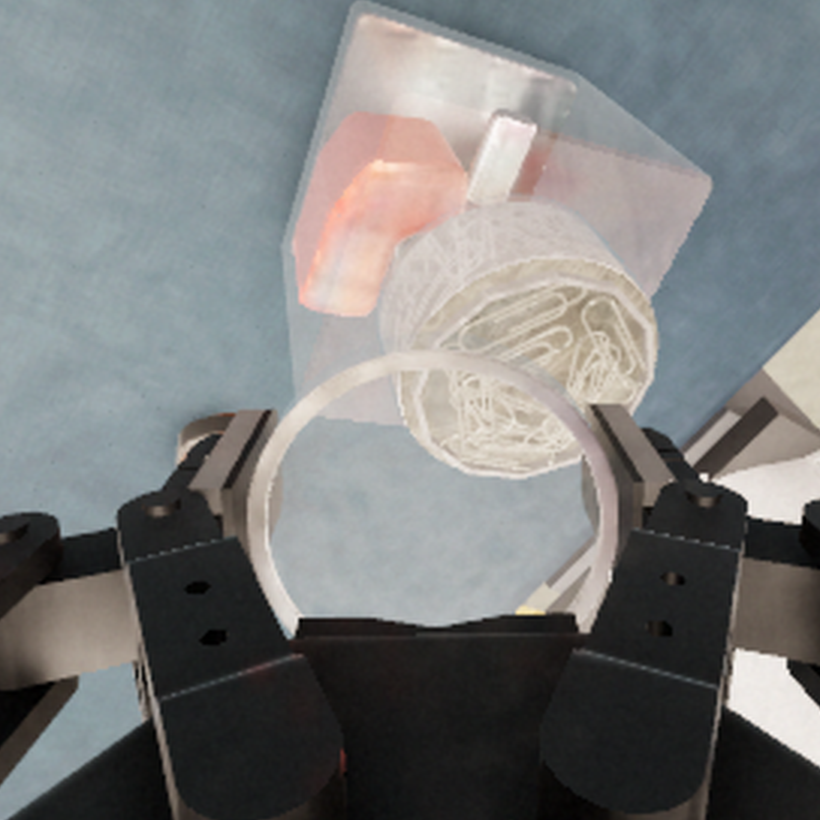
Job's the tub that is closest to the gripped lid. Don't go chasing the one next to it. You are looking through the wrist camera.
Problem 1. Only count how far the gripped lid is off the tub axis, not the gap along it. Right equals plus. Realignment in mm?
27 mm
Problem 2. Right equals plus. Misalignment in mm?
-27 mm
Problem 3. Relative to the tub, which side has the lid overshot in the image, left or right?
Left
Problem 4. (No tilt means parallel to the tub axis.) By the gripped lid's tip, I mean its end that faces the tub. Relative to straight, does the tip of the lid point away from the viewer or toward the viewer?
away
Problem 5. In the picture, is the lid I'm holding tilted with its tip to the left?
No
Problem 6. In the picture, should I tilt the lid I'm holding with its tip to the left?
Yes
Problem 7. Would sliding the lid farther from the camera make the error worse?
No
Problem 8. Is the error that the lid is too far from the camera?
No
